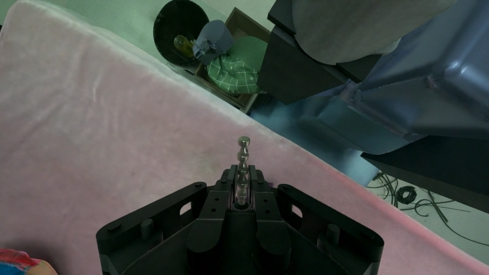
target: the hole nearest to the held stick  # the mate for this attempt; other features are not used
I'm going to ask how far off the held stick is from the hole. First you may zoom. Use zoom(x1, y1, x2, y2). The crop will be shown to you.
zoom(190, 140, 290, 240)
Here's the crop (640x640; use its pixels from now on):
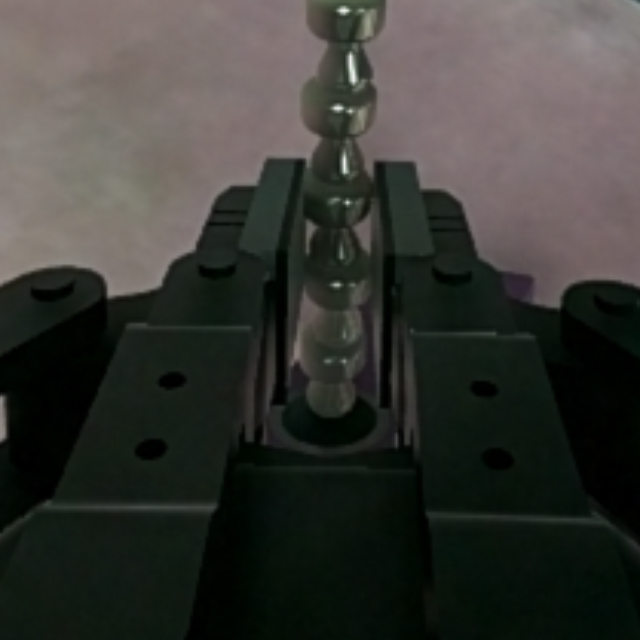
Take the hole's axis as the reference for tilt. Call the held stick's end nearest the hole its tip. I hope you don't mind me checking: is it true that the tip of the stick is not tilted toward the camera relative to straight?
Yes
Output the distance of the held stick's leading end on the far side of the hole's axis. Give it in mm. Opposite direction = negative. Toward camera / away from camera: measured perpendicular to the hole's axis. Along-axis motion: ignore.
0
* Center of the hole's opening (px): (329, 417)
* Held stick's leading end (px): (331, 401)
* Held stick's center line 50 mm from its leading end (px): (335, 173)
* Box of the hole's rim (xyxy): [280, 390, 377, 447]
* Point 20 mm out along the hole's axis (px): (331, 313)
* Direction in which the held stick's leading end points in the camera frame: [-0.02, 0.92, 0.40]
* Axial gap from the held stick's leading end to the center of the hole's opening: 3 mm
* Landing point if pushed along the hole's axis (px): (330, 418)
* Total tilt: 17°
